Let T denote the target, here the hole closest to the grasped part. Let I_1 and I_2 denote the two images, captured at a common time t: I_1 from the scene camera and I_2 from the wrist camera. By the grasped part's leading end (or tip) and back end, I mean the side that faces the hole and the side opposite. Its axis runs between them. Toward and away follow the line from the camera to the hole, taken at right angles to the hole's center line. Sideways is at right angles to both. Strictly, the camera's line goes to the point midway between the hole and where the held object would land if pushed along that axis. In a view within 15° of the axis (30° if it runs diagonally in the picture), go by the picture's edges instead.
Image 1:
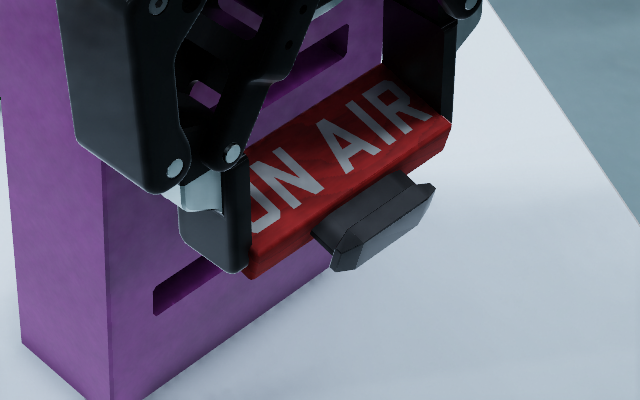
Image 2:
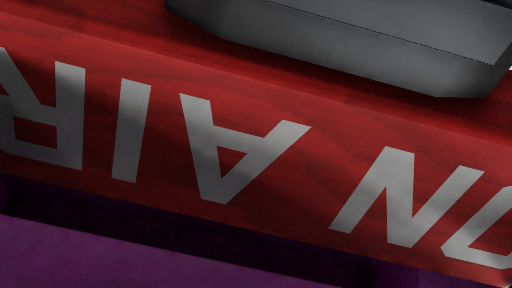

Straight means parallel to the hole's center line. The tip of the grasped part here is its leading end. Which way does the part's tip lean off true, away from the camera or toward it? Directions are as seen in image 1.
Toward

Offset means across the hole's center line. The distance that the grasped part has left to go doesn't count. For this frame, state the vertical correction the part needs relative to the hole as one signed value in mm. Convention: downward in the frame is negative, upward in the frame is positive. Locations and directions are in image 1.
+2.9 mm

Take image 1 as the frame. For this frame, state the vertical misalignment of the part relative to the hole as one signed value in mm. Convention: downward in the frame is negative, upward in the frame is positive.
-2.9 mm

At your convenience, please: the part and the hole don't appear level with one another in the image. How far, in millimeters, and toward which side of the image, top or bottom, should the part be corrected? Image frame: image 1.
Toward the top, 2.9 mm

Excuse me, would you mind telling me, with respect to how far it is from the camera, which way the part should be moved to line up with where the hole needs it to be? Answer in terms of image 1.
Farther from the camera

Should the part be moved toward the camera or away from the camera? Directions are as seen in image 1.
away from the camera

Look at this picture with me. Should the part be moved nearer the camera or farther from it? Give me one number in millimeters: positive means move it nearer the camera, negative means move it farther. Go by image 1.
-4.6 mm

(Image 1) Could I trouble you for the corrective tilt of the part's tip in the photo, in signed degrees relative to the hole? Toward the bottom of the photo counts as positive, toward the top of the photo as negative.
+7°
